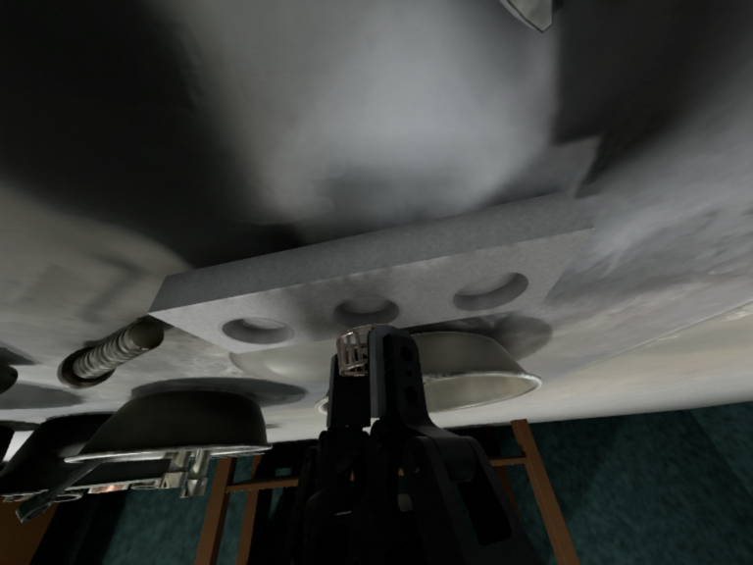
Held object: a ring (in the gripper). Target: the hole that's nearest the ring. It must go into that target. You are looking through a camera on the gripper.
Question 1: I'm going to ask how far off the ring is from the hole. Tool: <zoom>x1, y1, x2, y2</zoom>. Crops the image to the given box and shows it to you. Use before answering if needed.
<zoom>290, 250, 430, 390</zoom>
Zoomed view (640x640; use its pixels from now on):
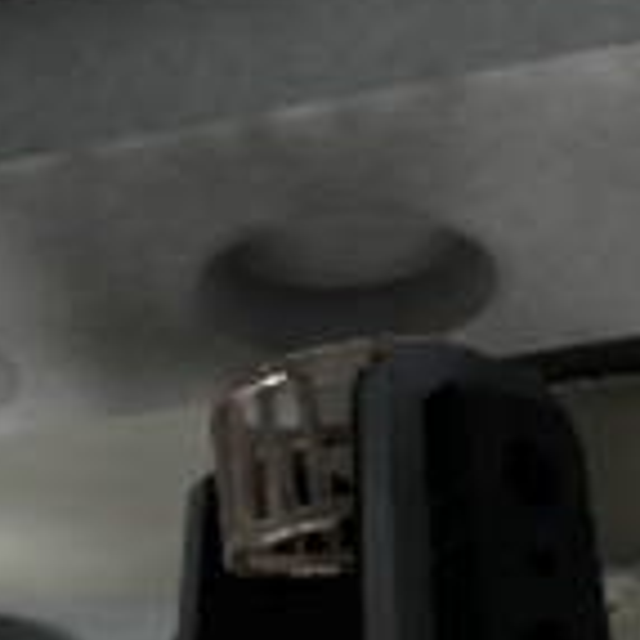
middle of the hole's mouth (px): (347, 293)
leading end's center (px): (348, 388)
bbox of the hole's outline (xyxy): [192, 214, 499, 357]
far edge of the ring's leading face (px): (349, 426)
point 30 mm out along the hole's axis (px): (361, 539)
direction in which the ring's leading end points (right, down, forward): [-0.18, -0.86, 0.48]
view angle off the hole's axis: 63°
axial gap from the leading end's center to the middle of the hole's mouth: 12 mm
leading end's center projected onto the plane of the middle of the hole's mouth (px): (343, 301)

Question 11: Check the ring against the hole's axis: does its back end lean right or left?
right

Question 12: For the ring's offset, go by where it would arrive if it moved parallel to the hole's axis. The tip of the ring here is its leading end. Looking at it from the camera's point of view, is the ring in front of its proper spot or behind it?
behind

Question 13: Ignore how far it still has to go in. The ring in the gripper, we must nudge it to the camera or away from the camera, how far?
To the camera, 2 mm.

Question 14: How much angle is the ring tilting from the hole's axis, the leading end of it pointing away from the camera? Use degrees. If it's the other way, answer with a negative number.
-5
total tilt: 8°
